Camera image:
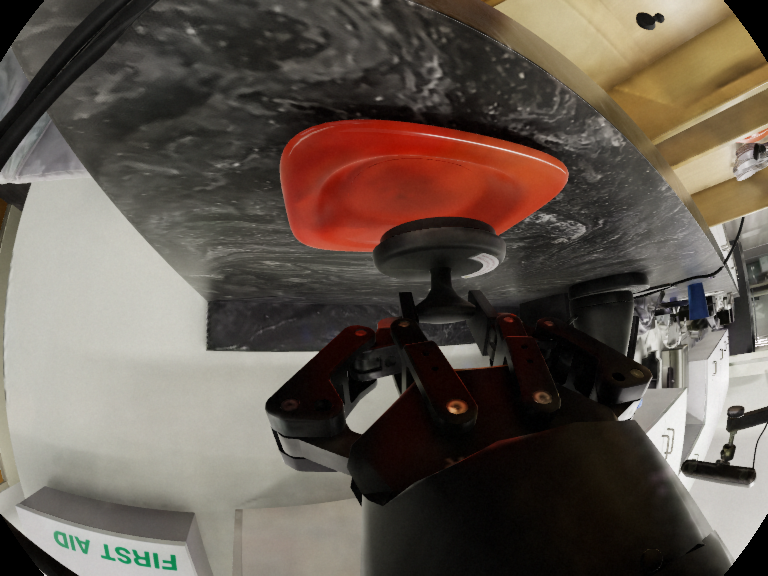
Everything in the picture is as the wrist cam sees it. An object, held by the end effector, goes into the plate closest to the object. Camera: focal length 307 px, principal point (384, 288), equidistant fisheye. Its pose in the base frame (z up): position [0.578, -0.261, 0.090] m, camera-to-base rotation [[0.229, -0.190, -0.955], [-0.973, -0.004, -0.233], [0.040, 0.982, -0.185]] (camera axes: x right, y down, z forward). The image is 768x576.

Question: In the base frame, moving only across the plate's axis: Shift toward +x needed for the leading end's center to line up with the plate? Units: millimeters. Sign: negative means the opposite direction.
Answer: -6.6

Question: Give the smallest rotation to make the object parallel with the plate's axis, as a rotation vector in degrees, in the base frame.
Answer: [1, -1, 0]

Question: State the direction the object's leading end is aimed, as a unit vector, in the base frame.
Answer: [-0.01, -0.02, -1.00]

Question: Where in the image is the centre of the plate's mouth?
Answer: (414, 216)

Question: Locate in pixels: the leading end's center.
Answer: (438, 240)

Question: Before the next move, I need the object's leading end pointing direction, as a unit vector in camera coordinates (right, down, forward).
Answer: [-0.03, -0.98, 0.20]

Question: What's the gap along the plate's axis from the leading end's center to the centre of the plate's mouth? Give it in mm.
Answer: 17.0 mm

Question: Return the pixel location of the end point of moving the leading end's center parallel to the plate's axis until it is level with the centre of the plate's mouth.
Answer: (435, 213)

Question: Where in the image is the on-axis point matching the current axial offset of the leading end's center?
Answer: (416, 243)

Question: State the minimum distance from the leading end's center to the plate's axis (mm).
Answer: 12.7
